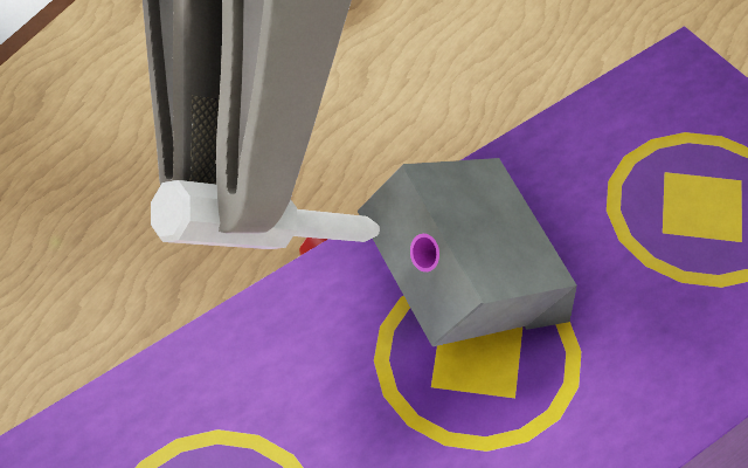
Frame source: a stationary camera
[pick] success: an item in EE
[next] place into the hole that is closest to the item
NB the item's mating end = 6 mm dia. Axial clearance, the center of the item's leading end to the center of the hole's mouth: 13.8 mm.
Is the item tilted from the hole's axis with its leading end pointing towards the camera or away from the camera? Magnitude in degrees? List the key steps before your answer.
If it were straight, the item would be seen about 43° from end-on
It's seen about 42° from end-on
Its back end leans 43 - 42 = 1° towards the camera, so its leading end points away from the camera
Answer: Away, 1°
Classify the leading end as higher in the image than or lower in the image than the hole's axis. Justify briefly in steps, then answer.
Leading end at (375, 230), hole at (424, 252)
Gap along the axis ≈ 13.8 mm
Pushed straight in, it lands at (413, 225)
Its miss has a component of 28.3 px up in the image
Scale that way ≈ 4.1 px/mm
Offset = 28.3 / 4.1 = 6.9 mm
Answer: Higher
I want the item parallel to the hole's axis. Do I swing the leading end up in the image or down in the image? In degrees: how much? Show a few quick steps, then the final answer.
Leading end at (375, 230)
50 mm back along its center line: (215, 215)
If it were straight, that would be at (212, 248)
The difference has a component of 32.7 px up in the image
At about 4.81 px/mm, that's 32.7 / 4.81 = 6.8 mm
Its back end leans asin(6.8 / 50) = 8° that way, so its leading end points down in the image
Answer: Up, 8°
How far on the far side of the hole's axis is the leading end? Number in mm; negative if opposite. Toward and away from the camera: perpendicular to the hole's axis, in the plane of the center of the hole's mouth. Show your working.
Leading end at (375, 230), hole at (424, 252)
Gap along the axis ≈ 13.8 mm
Pushed straight in, it lands at (413, 225)
Its miss has a component of 7.5 px away from the camera
Scale that way ≈ 3.09 px/mm
Offset = 7.5 / 3.09 = 2.4 mm
Answer: +2.4
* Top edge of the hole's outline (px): (422, 237)
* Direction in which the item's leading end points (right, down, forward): [0.66, 0.06, 0.75]
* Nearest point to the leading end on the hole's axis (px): (386, 258)
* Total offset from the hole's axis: 7.3 mm
